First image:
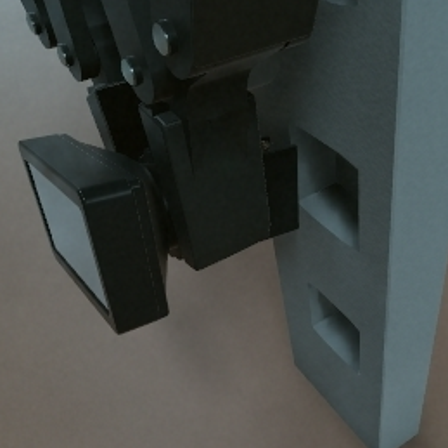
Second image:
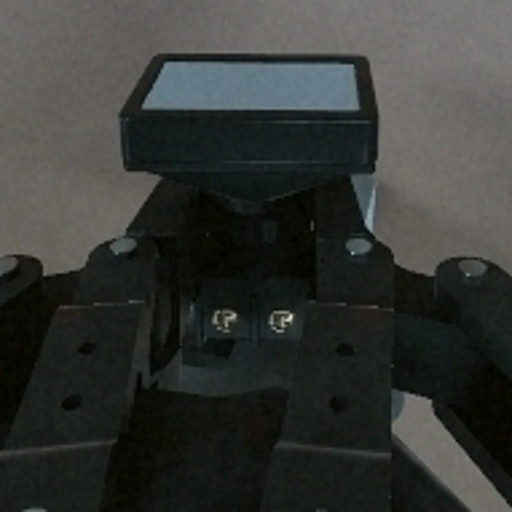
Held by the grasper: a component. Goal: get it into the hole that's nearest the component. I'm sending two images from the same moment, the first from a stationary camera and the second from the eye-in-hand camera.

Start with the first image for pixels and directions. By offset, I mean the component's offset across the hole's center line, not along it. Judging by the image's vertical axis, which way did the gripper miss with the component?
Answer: Up

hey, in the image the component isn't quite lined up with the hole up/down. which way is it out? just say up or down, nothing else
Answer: up

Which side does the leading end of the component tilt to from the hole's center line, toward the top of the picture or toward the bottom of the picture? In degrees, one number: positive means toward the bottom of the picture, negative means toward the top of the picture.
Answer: 9

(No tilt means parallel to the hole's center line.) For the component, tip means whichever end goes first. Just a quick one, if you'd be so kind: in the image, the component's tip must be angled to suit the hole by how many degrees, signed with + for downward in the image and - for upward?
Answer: -9°

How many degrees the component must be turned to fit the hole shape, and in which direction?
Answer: 11° clockwise

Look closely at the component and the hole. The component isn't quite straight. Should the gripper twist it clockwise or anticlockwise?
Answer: clockwise

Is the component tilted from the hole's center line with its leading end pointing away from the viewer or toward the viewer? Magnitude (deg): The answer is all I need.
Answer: Away, 10 deg

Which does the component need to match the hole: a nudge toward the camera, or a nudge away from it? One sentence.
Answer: It needs a nudge toward the camera.

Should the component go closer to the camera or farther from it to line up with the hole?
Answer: Closer
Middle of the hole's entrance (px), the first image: (324, 188)
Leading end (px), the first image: (270, 177)
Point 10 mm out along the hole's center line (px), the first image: (293, 204)
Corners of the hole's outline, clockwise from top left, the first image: (287, 119), (358, 166), (359, 254), (298, 204)
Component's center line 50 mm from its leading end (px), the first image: (101, 223)
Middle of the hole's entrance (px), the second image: (180, 325)
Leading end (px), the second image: (259, 310)
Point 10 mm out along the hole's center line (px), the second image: (183, 284)
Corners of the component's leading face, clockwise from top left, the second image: (210, 275), (315, 276), (315, 349), (195, 347)
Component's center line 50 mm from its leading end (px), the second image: (255, 119)
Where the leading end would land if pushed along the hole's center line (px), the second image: (257, 333)
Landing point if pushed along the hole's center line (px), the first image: (287, 168)
